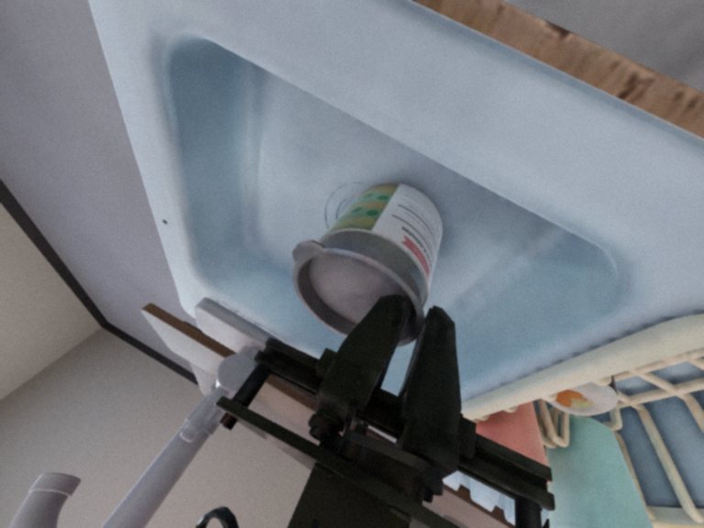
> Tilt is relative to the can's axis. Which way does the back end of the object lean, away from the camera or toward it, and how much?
Away from the camera, 3 degrees.
